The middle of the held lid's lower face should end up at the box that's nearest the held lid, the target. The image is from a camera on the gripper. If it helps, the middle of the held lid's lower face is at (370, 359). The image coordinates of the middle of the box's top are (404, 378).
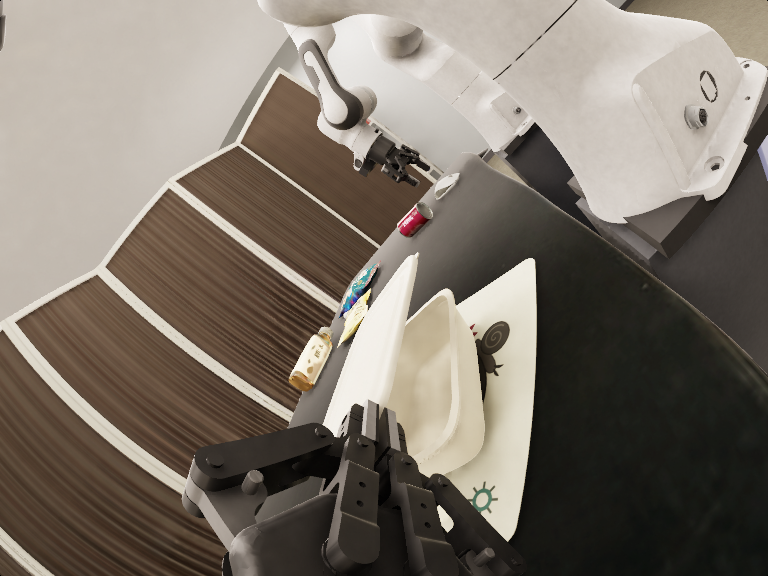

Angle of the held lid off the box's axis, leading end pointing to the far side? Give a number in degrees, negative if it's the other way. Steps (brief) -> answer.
If it were straight, the held lid would be seen about 73° from end-on
It's seen about 78° from end-on
Its tail end leans 78 - 73 = 5° to the far side, so its leading end points to the near side
Answer: -5

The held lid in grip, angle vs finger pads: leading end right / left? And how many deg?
Unclear from this view: probably between 73 deg right and 103 deg right. A closer look or another angle would help.

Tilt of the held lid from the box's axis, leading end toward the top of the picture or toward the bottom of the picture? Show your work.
Leading end at (370, 359)
10 mm back along its center line: (359, 353)
If it were straight, that would be at (360, 352)
The difference has a component of 1.4 px toward the bottom of the picture
At about 1.24 px/mm, that's 1.4 / 1.24 = 1.1 mm
Its tail end leans asin(1.1 / 10) = 6° that way, so its leading end points toward the top of the picture
Answer: Up

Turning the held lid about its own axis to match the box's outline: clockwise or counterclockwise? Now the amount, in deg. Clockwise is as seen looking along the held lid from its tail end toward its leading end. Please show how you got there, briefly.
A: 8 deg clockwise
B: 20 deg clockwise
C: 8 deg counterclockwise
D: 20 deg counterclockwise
Across its leading end, its midline runs from (338, 465) to (391, 289)
Matched to the box, that would run from (346, 459) to (384, 297)
So it's rolled about 8° clockwise
Answer: C
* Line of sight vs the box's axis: 66 deg
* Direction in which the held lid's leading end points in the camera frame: [0.86, 0.48, 0.15]
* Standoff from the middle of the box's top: 34.5 mm
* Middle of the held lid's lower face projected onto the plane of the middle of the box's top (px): (402, 380)
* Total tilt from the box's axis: 8 deg
